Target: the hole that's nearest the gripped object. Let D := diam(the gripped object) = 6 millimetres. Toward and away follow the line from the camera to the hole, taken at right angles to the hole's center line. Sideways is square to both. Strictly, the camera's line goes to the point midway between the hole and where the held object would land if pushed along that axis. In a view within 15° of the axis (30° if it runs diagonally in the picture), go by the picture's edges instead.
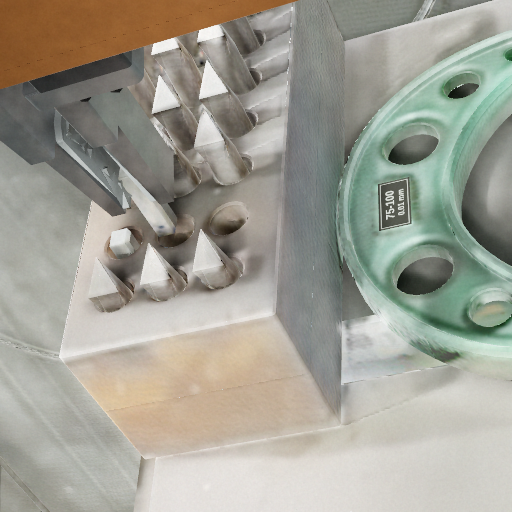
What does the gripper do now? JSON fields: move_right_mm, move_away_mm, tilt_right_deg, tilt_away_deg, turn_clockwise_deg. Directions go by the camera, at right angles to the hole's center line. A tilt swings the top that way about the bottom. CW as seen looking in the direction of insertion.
{"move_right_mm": 1.0, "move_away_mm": -2.5, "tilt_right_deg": 2, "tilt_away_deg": 2, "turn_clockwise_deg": 0}

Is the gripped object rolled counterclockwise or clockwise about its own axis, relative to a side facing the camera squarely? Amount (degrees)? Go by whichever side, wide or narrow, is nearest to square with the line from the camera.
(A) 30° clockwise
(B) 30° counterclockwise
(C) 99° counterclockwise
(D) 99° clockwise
A
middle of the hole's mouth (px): (175, 230)
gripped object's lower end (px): (169, 227)
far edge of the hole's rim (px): (168, 219)
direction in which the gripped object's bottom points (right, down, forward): [0.37, 0.60, 0.71]
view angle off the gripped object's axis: 48°

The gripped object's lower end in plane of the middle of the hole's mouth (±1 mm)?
yes
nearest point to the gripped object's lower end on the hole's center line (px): (174, 230)
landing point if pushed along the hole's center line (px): (169, 227)
